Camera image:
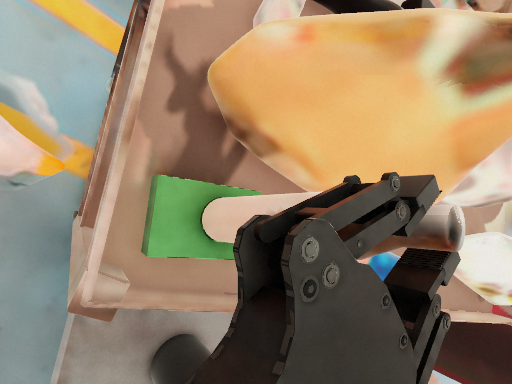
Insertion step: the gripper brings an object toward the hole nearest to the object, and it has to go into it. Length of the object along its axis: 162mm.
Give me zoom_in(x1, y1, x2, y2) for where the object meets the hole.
zoom_in(170, 180, 270, 280)
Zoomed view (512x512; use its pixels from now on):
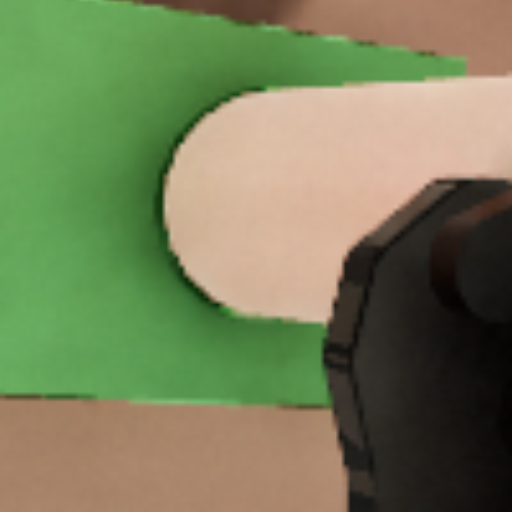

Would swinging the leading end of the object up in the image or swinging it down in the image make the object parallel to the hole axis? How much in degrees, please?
4 degrees up

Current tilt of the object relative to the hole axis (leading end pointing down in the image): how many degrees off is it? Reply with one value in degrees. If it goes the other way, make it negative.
+4

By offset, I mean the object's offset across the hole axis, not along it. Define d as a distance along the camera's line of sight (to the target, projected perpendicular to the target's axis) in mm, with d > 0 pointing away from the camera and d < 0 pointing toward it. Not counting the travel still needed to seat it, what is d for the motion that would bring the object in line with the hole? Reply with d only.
3

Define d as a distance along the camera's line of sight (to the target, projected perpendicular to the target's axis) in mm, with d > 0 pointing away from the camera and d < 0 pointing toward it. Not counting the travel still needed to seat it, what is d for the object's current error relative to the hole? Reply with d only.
-3

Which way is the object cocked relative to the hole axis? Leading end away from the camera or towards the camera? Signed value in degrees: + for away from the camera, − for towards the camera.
-8

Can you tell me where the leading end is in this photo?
[259, 201]

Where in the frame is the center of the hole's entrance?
[271, 202]

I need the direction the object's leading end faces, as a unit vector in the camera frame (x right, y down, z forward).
[-0.63, 0.05, 0.77]

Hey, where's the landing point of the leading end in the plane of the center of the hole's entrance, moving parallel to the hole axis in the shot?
[253, 200]

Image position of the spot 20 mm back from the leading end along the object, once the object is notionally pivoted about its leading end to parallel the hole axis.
[318, 211]
